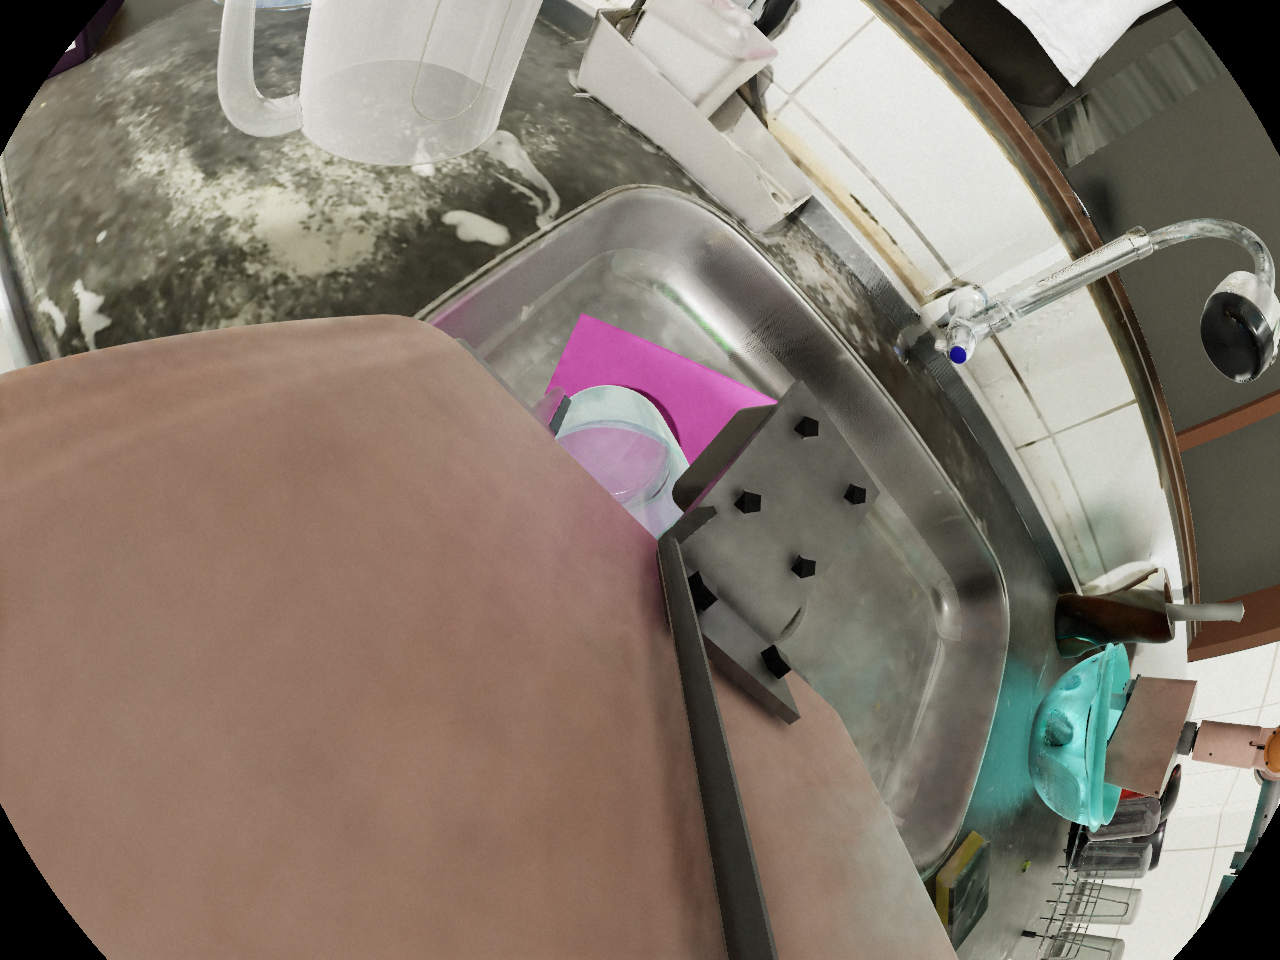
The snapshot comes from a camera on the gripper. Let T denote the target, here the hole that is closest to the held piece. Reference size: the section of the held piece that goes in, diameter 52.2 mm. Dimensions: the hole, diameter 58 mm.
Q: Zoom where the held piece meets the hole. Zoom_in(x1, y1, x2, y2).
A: zoom_in(470, 320, 730, 580)
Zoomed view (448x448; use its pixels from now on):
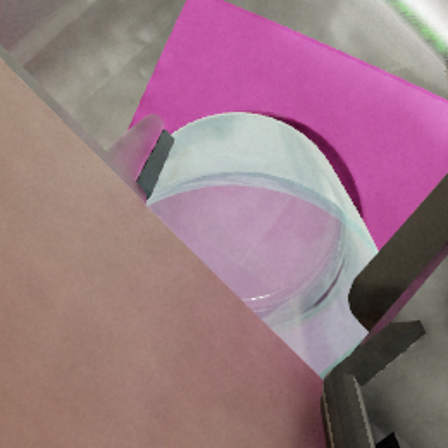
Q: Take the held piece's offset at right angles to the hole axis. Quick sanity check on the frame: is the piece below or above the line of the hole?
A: Above
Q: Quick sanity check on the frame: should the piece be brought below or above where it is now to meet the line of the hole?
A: Below
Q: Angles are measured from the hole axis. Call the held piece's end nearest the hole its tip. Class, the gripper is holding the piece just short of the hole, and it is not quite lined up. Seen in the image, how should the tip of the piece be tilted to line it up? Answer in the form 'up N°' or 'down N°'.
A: down 16°
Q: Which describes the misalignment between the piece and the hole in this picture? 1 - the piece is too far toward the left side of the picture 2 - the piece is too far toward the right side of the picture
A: 1
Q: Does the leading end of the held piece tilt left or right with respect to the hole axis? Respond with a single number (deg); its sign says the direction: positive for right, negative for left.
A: -11
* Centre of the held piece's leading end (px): (237,213)
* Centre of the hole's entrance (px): (248,224)
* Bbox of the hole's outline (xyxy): [139, 110, 363, 338]
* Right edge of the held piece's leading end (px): (339,207)
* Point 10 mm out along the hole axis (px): (240,226)
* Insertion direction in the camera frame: [0.14, -0.10, 0.98]
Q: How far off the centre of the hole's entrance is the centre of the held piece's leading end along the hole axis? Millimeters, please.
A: Can't tell exactly from nearly end-on: about 0 to 15 mm. A side view would help.
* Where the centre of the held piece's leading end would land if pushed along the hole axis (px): (244,212)
